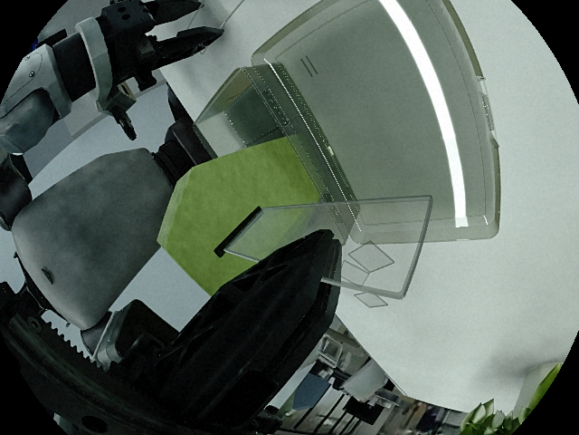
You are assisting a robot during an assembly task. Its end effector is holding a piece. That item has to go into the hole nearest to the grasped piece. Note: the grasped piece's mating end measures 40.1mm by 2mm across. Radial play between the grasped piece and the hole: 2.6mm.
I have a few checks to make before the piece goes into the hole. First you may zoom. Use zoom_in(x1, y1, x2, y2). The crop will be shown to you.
zoom_in(190, 100, 480, 390)
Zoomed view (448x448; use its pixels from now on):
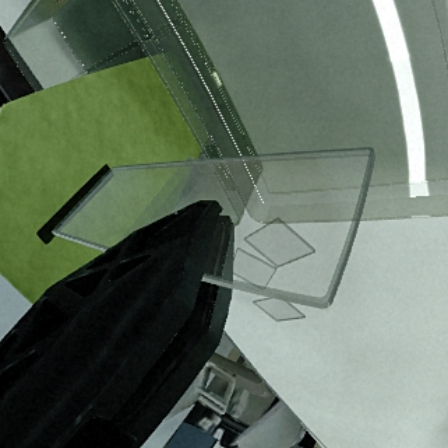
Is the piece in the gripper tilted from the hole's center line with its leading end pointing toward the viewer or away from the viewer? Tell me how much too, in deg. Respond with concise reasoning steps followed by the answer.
Leading end at (84, 199)
50 mm back along its center line: (159, 204)
If it were straight, that would be at (162, 204)
The difference has a component of 2.2 px toward the viewer
At about 2.48 px/mm, that's 2.2 / 2.48 = 0.9 mm
Its back end leans asin(0.9 / 50) = 1° that way, so its leading end points away from the viewer
Answer: away, 1 degree
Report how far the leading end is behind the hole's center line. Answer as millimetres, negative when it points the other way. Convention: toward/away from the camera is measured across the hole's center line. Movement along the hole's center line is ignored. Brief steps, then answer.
Leading end at (84, 199), hole at (77, 202)
Gap along the axis ≈ 3.0 mm
Pushed straight in, it lands at (81, 198)
Its miss has a component of 3.7 px away from the viewer
Scale that way ≈ 2.04 px/mm
Offset = 3.7 / 2.04 = 1.8 mm
Answer: 1.8
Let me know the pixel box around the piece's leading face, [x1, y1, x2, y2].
[51, 166, 114, 234]
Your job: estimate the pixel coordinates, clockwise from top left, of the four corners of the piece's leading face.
(112, 166), (114, 169), (54, 234), (51, 231)
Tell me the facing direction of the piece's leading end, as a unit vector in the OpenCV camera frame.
[-0.63, 0.01, 0.78]
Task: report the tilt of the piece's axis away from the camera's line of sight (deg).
27 degrees
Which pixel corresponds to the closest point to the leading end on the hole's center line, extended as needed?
(80, 202)
